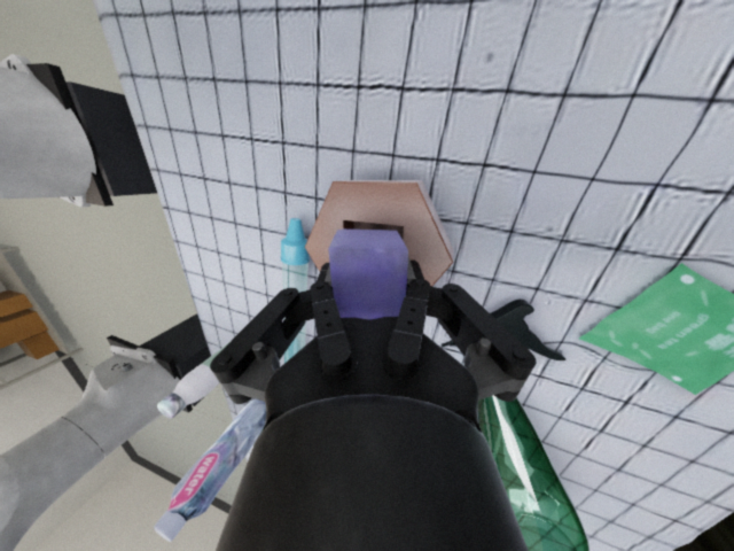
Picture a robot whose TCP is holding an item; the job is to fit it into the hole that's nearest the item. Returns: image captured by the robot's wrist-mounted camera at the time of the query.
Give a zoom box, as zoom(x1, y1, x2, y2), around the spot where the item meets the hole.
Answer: zoom(310, 180, 450, 320)
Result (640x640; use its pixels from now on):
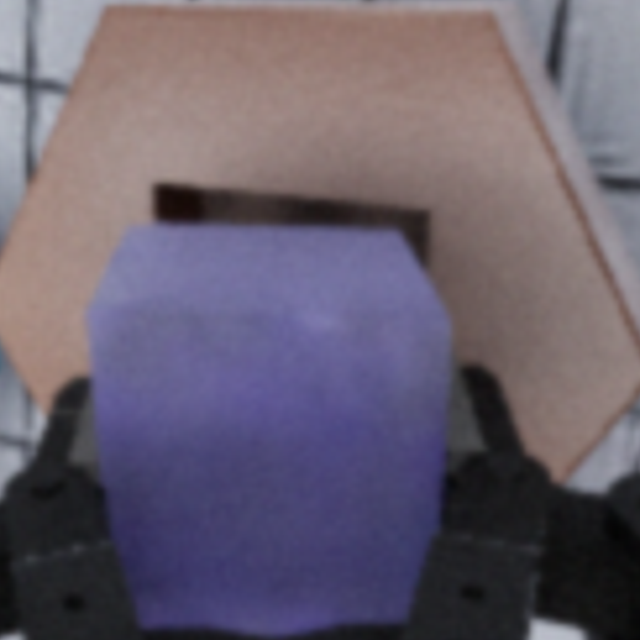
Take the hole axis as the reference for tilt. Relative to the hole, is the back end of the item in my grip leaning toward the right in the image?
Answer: Yes
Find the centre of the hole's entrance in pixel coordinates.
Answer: [284, 338]
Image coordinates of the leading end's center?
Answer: [265, 359]
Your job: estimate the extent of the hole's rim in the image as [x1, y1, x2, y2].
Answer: [150, 183, 432, 487]
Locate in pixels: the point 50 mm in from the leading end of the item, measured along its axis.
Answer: [260, 477]
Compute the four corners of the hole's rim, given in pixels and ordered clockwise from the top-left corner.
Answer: [150, 183], [432, 200], [413, 487], [162, 452]
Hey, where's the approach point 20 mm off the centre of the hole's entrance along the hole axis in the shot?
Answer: [252, 372]
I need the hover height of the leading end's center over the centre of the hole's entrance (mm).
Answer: 12.7 mm
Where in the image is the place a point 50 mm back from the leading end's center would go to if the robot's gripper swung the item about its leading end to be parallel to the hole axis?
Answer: [160, 470]
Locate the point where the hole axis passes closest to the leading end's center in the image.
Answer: [264, 359]
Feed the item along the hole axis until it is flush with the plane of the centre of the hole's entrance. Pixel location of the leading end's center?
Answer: [285, 338]
